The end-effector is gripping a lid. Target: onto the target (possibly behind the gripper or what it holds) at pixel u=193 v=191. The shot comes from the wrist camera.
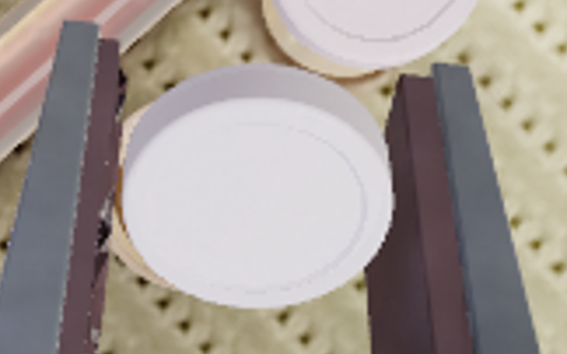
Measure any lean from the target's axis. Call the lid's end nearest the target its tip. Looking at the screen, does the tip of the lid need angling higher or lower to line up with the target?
Lower

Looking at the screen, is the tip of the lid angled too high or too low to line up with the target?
Too high

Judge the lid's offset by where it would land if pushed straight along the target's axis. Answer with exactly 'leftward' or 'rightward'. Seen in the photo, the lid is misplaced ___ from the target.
rightward

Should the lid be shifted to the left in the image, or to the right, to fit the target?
It should be shifted to the left.

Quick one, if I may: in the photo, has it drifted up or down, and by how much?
Up, 1.4 mm

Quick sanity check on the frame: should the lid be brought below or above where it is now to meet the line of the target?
Below

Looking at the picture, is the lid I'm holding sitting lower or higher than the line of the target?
higher
